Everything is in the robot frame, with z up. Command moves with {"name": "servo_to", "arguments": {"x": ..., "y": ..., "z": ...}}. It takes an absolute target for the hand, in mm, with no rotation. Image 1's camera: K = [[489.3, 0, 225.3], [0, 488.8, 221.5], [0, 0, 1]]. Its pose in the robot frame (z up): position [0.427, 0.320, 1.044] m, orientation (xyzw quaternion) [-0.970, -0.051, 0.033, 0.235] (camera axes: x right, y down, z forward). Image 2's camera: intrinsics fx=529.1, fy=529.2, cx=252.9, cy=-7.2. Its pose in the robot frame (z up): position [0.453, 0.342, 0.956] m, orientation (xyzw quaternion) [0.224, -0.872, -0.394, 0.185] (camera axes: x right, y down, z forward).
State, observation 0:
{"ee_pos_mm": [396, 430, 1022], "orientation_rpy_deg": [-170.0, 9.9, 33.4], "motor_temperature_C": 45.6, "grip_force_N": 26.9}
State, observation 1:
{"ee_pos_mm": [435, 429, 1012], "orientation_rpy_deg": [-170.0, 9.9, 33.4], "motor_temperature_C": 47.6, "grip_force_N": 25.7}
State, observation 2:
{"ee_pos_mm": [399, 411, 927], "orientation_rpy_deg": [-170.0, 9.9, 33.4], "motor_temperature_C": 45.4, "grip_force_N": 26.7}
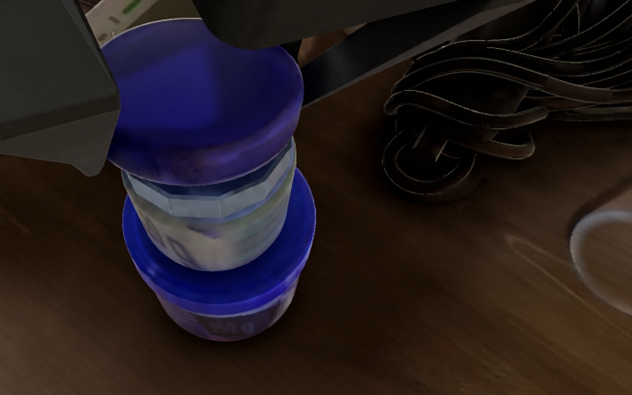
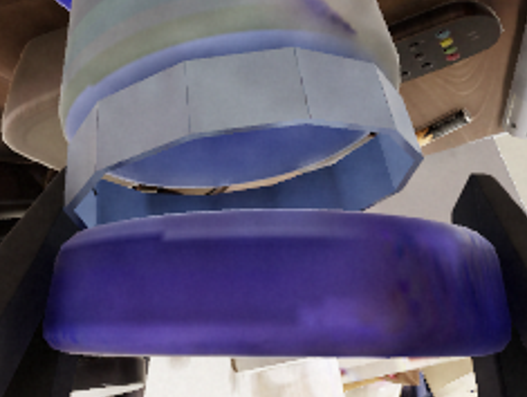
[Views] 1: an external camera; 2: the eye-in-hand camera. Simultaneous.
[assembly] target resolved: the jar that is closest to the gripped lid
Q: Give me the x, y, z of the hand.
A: [399, 411, 927]
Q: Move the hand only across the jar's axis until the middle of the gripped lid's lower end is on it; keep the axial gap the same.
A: {"name": "servo_to", "arguments": {"x": 402, "y": 413, "z": 927}}
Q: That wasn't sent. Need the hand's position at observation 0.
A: [396, 430, 1022]
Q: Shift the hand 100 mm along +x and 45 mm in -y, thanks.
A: {"name": "servo_to", "arguments": {"x": 499, "y": 366, "z": 927}}
